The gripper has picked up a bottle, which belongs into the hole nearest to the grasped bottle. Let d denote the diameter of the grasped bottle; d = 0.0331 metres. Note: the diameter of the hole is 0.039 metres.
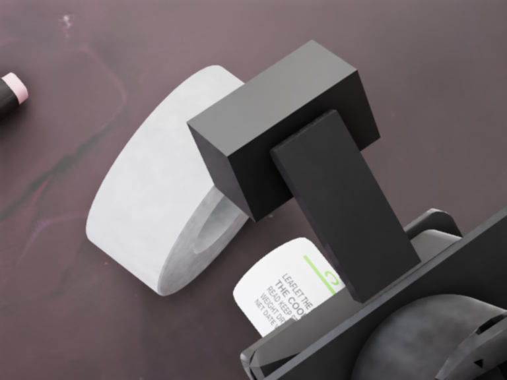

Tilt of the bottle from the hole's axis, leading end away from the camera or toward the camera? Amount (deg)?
away, 5°
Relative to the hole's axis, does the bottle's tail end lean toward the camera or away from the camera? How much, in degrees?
toward, 5°
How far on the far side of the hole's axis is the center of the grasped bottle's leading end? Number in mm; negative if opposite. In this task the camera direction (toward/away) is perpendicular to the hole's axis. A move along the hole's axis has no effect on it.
-6
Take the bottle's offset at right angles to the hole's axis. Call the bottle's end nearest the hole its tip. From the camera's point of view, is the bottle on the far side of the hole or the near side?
The near side
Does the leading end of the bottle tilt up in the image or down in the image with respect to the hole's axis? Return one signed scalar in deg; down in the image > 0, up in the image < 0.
-14
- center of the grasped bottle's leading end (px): (268,265)
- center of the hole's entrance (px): (229,208)
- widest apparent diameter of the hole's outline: 111 px
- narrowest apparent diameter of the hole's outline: 23 px
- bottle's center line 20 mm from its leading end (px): (304,310)
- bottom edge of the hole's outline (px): (195,253)
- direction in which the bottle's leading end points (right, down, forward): [-0.60, -0.75, 0.29]
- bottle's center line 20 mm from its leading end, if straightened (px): (315,300)
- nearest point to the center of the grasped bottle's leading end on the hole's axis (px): (284,250)
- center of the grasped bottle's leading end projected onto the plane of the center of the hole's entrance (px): (213,223)
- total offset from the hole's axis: 10 mm
